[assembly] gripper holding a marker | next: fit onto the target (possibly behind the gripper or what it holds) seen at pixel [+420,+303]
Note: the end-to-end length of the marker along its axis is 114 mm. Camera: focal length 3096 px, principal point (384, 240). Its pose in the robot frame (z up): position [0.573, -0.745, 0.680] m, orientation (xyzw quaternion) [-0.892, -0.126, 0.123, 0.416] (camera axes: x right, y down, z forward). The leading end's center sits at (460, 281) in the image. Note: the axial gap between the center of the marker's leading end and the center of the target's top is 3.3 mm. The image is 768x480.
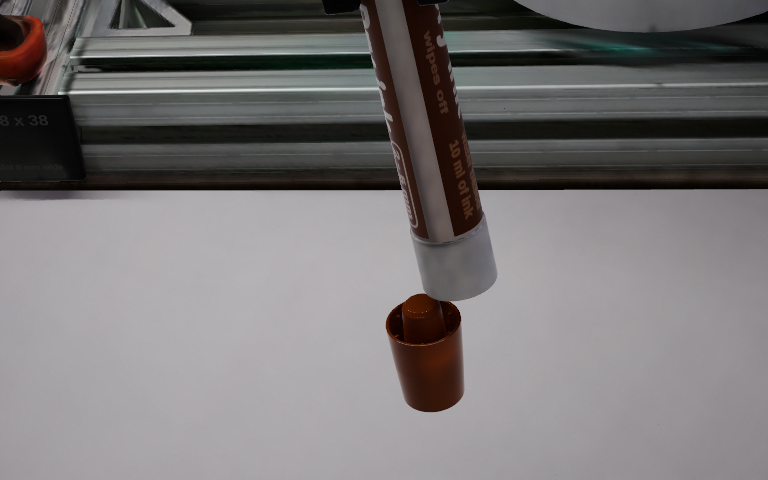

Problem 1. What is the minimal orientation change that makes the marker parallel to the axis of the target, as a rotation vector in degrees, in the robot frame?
[6, 7, 0]

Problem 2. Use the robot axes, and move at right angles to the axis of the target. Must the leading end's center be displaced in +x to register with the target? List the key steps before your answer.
Move right ≈ -10.0 mm, along [0.92, 0.40, 0.00]
Move away from the camera ≈ -2.1 mm, along [-0.40, 0.92, 0.00]
x: -10.0 × 0.92 + -2.1 × -0.4 = -8.4 mm
Answer: No

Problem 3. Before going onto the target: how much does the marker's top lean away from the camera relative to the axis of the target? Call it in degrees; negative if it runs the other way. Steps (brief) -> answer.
If it were straight, the marker would be seen about 51° from end-on
It's seen about 59° from end-on
Its top leans 59 - 51 = 8° away from the camera, so its leading end points toward the camera
Answer: 8

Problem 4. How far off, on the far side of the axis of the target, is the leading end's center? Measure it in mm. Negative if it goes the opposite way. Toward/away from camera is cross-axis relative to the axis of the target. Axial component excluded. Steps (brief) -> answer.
Leading end at (460, 281), target at (420, 303)
Gap along the axis ≈ 3.3 mm
Pushed straight on, it lands at (461, 291)
Its miss has a component of 5.6 px away from the camera
Scale that way ≈ 2.71 px/mm
Offset = 5.6 / 2.71 = 2.1 mm
Answer: 2.1

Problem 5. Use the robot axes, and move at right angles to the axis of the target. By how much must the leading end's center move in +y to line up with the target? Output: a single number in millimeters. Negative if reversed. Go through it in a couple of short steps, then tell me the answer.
Move right ≈ -10.0 mm, along [0.92, 0.40, 0.00]
Move away from the camera ≈ -2.1 mm, along [-0.40, 0.92, 0.00]
y: -10.0 × 0.4 + -2.1 × 0.92 = -5.9 mm
Answer: -5.9

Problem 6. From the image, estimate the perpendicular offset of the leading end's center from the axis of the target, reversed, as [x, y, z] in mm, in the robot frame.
[-8.4, -5.9, 0.0]

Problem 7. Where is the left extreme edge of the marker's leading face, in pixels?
(423, 288)

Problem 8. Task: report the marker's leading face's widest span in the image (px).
76 px

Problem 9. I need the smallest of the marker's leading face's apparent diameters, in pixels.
39 px

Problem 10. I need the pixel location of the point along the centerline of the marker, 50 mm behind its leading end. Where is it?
(419, 97)

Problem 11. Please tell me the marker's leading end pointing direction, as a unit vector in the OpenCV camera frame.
[0.20, 0.84, 0.50]

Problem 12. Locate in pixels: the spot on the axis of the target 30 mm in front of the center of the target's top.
(406, 203)

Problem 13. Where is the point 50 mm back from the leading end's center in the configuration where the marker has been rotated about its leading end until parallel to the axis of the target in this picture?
(438, 111)

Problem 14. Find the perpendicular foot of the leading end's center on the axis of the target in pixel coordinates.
(419, 292)
